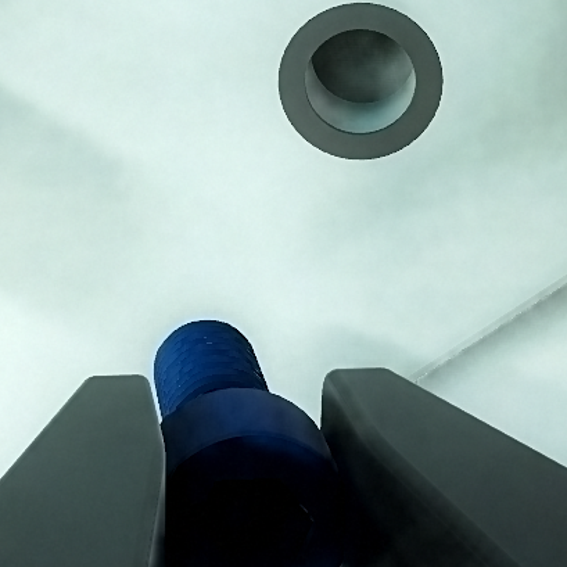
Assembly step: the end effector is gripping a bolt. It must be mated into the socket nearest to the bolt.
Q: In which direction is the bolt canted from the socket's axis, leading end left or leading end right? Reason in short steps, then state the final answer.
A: Leading end at (203, 365)
20 mm back along its center line: (235, 472)
If it were straight, that would be at (168, 489)
The difference has a component of 61.4 px right
At about 15.1 px/mm, that's 61.4 / 15.1 = 4.1 mm
Its tail end leans asin(4.1 / 20) = 12° that way, so its leading end points left
=> left

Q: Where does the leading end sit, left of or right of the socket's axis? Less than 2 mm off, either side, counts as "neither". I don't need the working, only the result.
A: left

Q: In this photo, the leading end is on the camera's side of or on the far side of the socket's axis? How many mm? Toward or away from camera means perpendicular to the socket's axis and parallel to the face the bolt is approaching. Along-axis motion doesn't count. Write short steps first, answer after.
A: Leading end at (203, 365), socket at (359, 82)
Gap along the axis ≈ 13.1 mm
Pushed straight in, it lands at (221, 302)
Its miss has a component of 244.1 px away from the camera
Scale that way ≈ 11.35 px/mm
Offset = 244.1 / 11.35 = 21.5 mm
=> far side, 21.5 mm

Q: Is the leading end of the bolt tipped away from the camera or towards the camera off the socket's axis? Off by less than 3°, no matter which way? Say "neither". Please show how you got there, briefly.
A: Leading end at (203, 365)
20 mm back along its center line: (235, 472)
If it were straight, that would be at (168, 489)
The difference has a component of 27.9 px towards the camera
At about 13.24 px/mm, that's 27.9 / 13.24 = 2.1 mm
Its tail end leans asin(2.1 / 20) = 6° that way, so its leading end points away from the camera
=> away

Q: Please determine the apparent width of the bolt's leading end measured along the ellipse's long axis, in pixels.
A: 104 px

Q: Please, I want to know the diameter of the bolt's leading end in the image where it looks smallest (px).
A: 96 px

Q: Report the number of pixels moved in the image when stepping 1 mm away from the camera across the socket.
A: 12.0

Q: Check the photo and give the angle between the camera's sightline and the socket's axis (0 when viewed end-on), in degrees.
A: 15°

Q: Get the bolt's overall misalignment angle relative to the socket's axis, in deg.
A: 13°
